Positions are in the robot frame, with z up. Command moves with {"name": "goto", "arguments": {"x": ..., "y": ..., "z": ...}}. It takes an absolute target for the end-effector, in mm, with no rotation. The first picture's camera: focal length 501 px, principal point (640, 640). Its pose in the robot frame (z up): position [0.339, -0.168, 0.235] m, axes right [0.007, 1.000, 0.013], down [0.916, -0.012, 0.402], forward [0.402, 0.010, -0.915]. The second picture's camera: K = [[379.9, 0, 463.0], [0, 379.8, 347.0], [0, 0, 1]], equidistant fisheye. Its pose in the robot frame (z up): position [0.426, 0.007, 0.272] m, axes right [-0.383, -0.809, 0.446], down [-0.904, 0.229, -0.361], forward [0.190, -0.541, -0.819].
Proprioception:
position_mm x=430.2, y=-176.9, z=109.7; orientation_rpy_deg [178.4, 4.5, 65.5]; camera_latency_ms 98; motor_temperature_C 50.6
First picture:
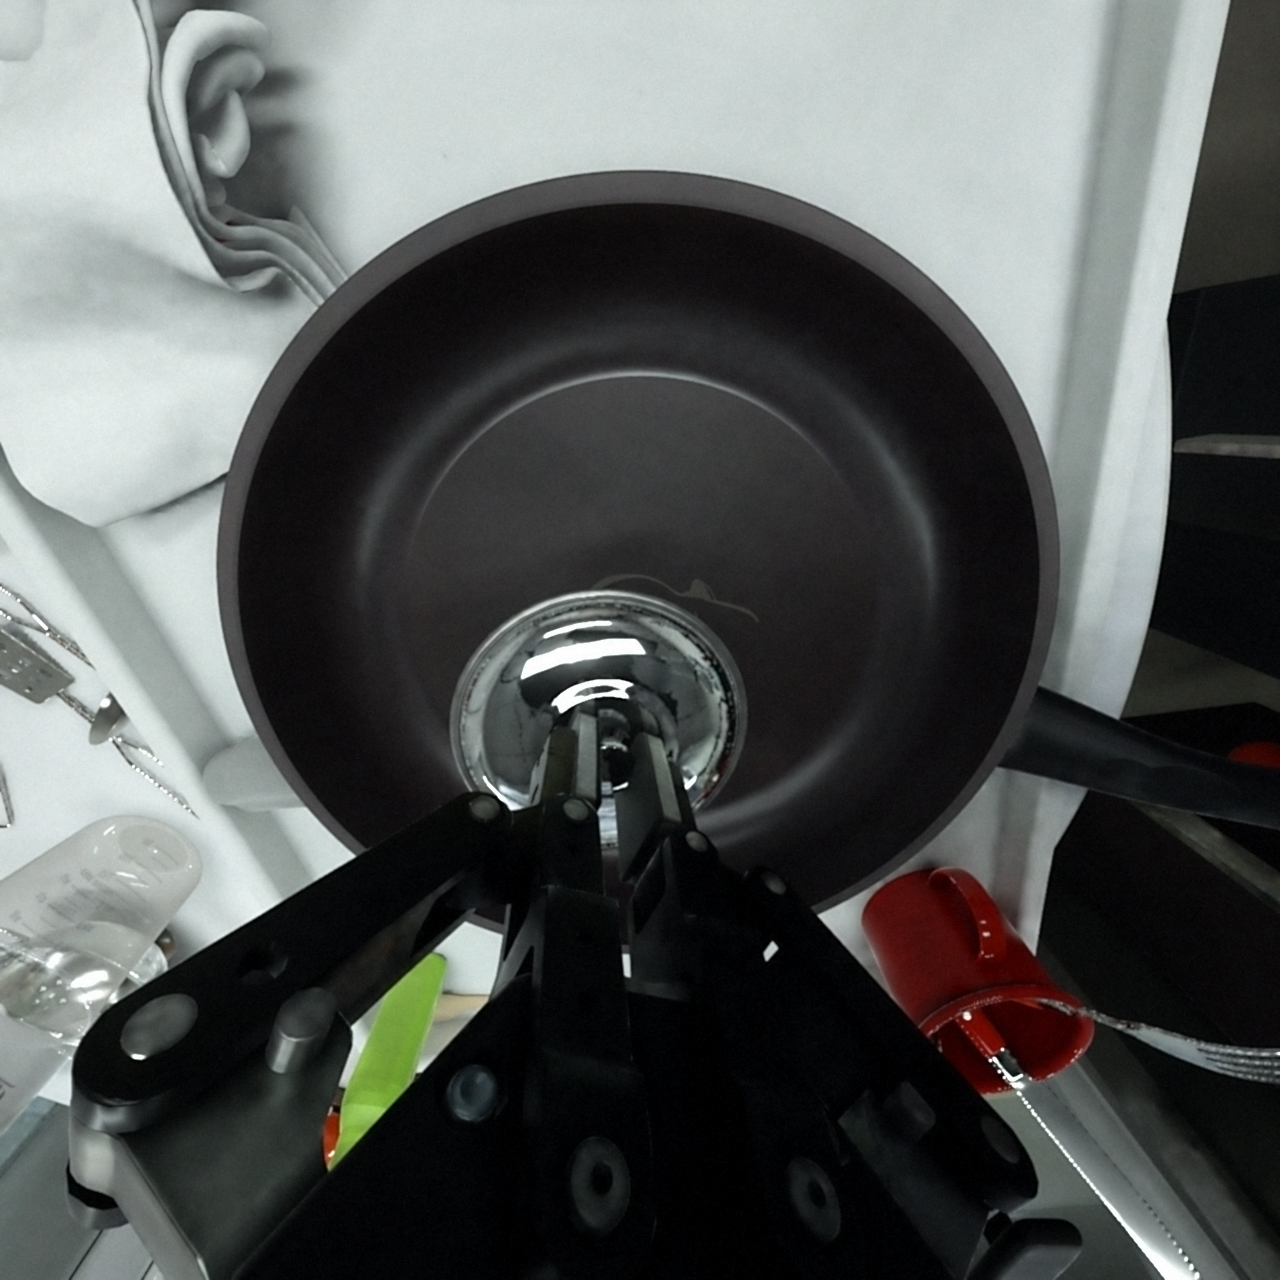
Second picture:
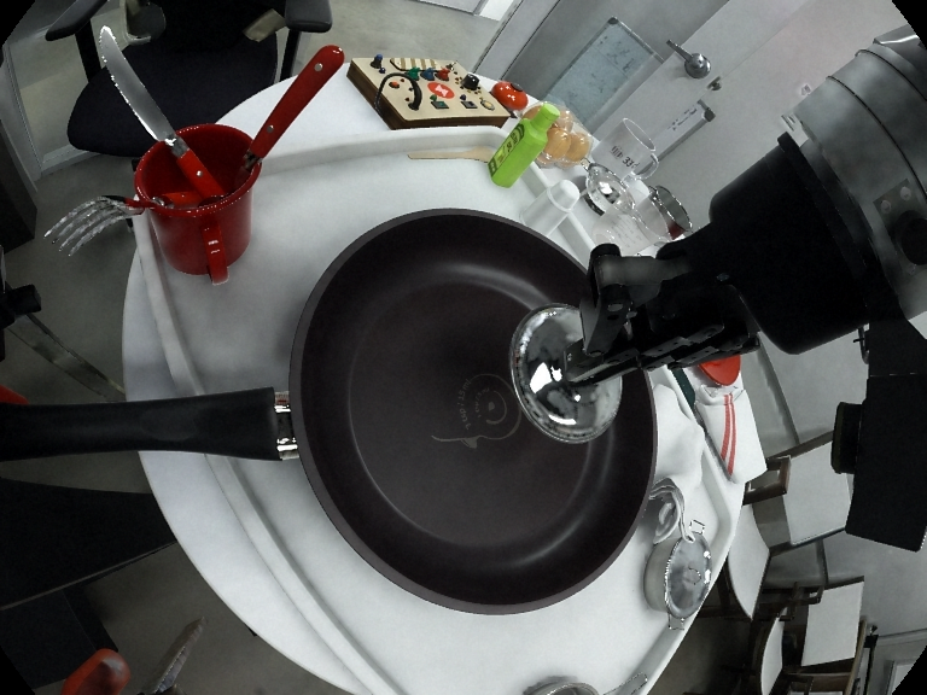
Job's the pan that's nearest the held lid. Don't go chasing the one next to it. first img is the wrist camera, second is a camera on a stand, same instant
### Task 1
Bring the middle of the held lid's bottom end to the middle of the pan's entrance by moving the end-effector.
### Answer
{"name": "goto", "arguments": {"x": 433.6, "y": -162.9, "z": 74.9}}

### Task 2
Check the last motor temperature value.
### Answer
50.6 C

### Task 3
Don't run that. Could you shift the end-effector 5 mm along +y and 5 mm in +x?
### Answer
{"name": "goto", "arguments": {"x": 435.2, "y": -171.9, "z": 109.7}}
